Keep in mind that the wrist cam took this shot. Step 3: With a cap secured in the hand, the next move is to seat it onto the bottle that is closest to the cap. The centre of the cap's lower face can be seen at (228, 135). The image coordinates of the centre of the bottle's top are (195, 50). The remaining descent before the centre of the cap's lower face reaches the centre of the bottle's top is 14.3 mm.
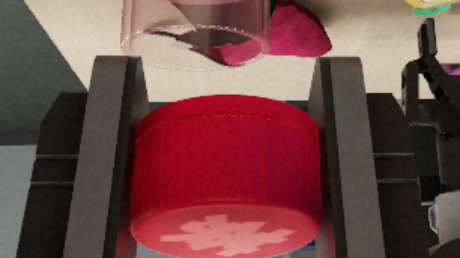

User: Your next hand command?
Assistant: Tilt the cap's rear end 13° farther from the camera, pivoting on its leading end. Move the cap 5.5 mm left. Then push it straight on.
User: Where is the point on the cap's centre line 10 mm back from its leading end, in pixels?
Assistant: (227, 195)
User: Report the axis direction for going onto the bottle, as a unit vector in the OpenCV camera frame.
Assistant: [-0.03, -0.92, 0.38]
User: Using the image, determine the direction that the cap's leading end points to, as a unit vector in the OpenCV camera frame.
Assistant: [-0.03, -0.82, 0.57]
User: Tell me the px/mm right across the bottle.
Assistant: 6.0
